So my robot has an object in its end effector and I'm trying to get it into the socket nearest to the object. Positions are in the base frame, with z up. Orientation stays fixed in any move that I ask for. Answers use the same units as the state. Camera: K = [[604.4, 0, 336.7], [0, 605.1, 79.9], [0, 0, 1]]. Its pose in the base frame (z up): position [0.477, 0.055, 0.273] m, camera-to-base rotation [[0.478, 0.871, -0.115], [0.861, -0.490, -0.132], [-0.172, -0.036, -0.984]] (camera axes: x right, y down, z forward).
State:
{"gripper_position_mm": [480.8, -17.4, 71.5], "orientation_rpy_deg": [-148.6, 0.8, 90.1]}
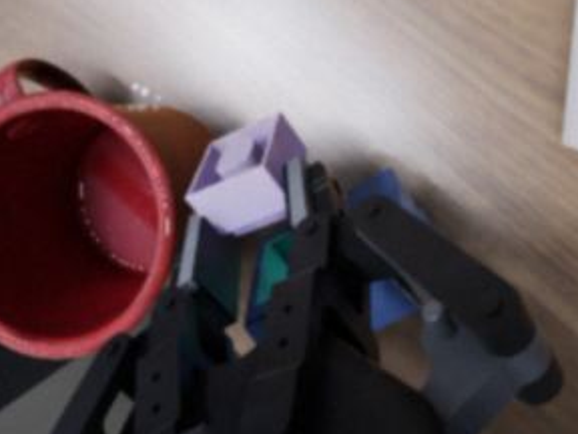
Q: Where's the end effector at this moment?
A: [480.8, -17.4, 71.5]
